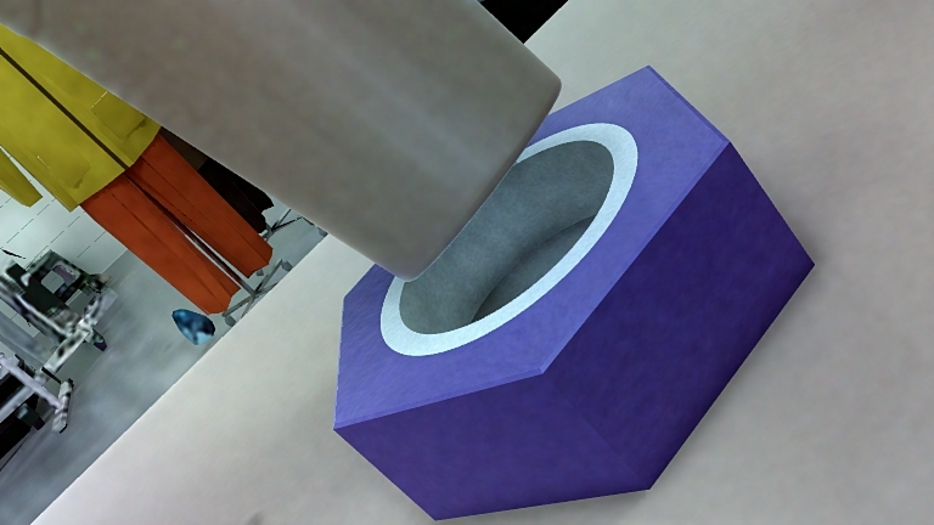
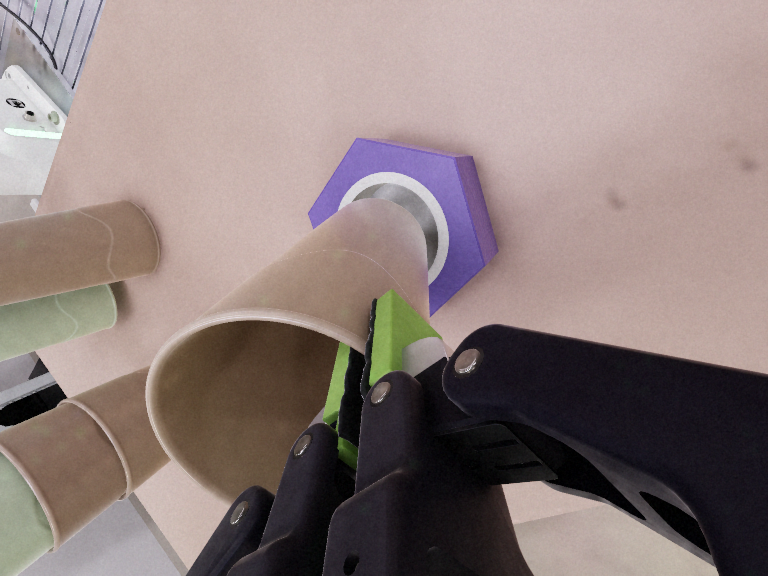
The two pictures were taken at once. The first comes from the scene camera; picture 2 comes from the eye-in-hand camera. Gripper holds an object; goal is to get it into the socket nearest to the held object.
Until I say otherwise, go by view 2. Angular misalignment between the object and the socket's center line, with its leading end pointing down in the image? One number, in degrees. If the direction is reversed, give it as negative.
-15
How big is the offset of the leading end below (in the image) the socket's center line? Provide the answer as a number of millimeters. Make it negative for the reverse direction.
3
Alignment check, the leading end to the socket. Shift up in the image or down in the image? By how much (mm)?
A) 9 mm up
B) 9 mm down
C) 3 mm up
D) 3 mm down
C
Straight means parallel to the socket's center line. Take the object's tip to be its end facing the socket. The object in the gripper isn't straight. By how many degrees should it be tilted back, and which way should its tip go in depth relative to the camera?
13°, tip toward the camera
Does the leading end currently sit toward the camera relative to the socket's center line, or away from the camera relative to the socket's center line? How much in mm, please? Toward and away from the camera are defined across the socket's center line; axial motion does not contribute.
5 mm away
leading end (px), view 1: (485, 184)
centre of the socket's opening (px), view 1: (501, 232)
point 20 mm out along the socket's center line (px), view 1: (454, 178)
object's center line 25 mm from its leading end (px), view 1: (409, 125)
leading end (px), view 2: (375, 247)
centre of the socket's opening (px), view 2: (388, 237)
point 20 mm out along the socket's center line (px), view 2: (374, 243)
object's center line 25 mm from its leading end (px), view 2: (368, 262)
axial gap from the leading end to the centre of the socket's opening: 12 mm
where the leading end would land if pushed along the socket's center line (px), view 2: (384, 243)
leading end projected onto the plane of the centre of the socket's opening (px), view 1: (513, 217)
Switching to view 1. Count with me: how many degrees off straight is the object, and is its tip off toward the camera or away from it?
16 degrees, toward the camera.
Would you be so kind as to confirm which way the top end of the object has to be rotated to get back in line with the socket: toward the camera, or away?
Toward
